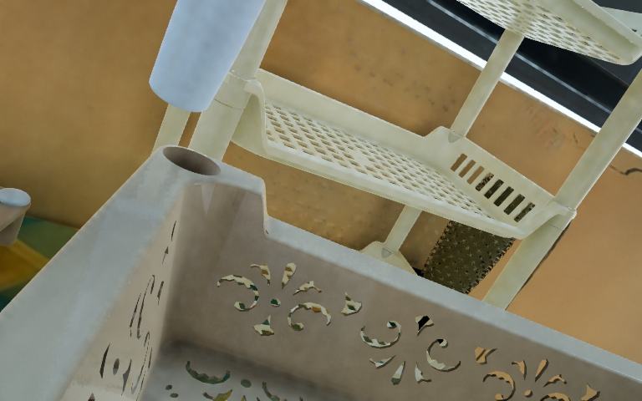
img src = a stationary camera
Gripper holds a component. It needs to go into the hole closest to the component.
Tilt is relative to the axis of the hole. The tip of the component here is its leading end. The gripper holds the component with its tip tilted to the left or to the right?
The tip is tilted to the left.
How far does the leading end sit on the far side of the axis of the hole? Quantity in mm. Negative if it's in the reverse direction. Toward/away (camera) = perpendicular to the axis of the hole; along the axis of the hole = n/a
-4.5
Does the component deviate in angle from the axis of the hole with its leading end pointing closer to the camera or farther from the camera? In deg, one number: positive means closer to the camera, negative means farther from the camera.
-10
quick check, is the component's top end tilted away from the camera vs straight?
no
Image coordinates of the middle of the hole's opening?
(192, 161)
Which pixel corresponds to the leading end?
(178, 94)
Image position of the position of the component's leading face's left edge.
(149, 80)
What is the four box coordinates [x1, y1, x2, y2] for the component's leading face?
[148, 77, 207, 113]
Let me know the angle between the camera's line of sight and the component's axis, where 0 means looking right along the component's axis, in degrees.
66°
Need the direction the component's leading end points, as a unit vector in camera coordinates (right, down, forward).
[-0.51, 0.74, 0.44]
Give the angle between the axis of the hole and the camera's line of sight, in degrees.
70°
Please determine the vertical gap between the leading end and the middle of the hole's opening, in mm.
16.8 mm
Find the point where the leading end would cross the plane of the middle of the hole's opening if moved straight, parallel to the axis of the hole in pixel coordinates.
(156, 154)
